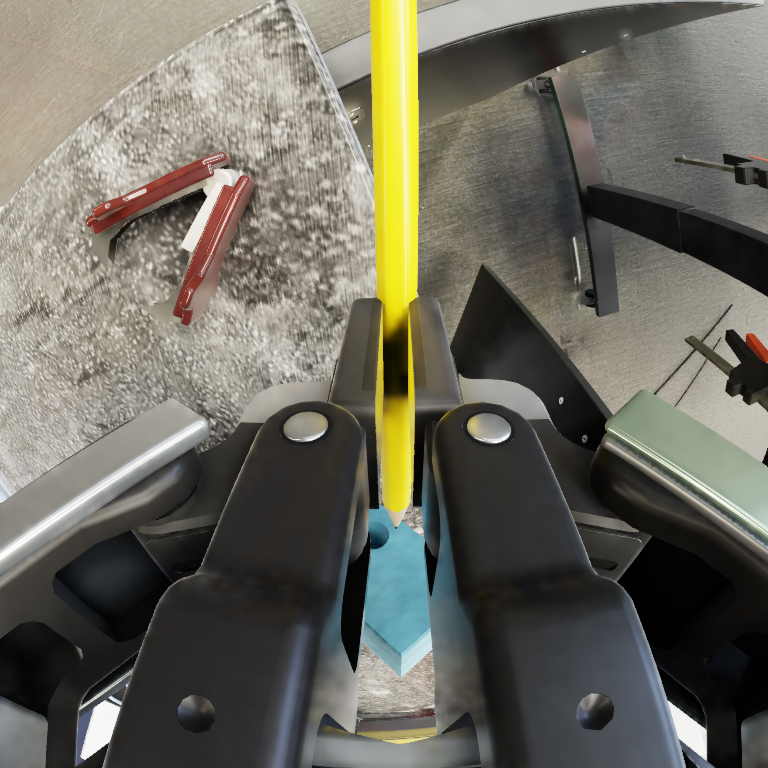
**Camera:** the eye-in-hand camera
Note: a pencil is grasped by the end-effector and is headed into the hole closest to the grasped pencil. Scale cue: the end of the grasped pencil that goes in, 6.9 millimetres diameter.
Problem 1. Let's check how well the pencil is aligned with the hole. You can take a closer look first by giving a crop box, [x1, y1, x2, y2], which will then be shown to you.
[310, 450, 450, 590]
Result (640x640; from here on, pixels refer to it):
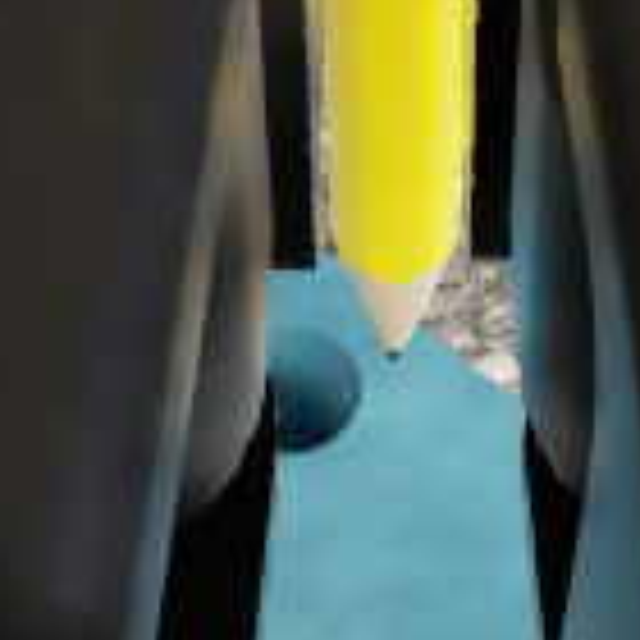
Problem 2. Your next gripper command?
Shift the pencil 8 mm to the left and 2 mm toward the viewer. Then guide it straight in.
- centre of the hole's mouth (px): (281, 389)
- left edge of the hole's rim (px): (200, 391)
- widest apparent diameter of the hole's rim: 162 px
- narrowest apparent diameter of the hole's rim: 127 px
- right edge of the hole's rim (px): (363, 385)
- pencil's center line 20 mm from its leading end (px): (395, 172)
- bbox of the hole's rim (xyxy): [201, 326, 363, 454]
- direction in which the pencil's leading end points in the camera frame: [0.02, 0.83, 0.55]
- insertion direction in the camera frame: [0.03, 0.85, 0.53]
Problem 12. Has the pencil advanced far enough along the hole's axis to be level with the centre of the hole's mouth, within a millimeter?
yes
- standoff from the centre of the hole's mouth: 0 mm
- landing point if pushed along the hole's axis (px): (394, 364)
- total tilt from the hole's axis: 1°
